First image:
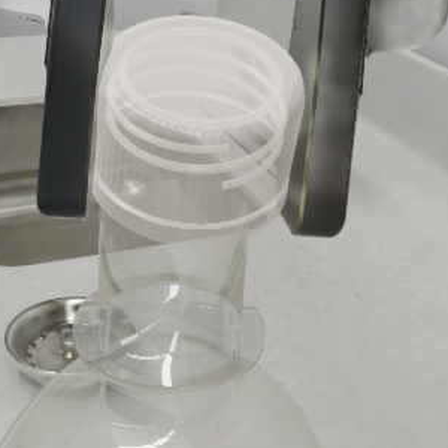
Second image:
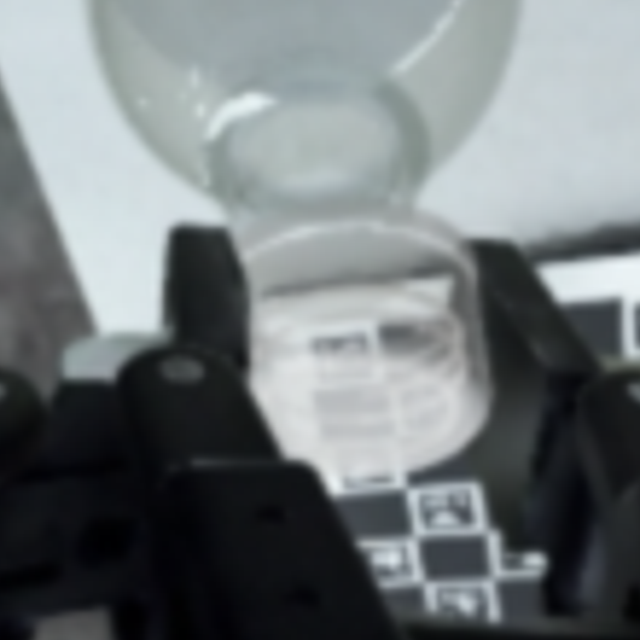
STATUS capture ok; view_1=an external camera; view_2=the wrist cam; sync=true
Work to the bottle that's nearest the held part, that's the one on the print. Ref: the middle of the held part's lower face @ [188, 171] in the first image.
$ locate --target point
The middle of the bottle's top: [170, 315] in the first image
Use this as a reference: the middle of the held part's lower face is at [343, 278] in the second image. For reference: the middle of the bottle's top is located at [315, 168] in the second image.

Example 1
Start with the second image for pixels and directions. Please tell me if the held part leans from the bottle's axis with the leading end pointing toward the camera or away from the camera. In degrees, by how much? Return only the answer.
toward, 17.7°

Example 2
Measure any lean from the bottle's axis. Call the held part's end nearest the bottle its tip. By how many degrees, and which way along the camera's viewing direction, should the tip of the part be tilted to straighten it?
17.7° away from the camera

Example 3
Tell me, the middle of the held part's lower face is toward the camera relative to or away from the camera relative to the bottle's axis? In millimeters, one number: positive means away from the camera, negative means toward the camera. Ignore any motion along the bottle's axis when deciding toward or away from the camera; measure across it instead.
-0.2
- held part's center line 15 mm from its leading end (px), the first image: [198, 94]
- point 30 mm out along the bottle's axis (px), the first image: [177, 144]
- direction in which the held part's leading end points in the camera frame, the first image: [-0.11, 0.80, 0.59]
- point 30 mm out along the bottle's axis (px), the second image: [328, 306]
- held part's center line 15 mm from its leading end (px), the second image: [351, 386]
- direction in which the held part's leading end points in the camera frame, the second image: [0.03, -0.80, 0.60]
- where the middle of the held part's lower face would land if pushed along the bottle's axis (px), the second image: [330, 165]
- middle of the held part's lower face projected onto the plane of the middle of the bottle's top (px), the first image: [182, 313]
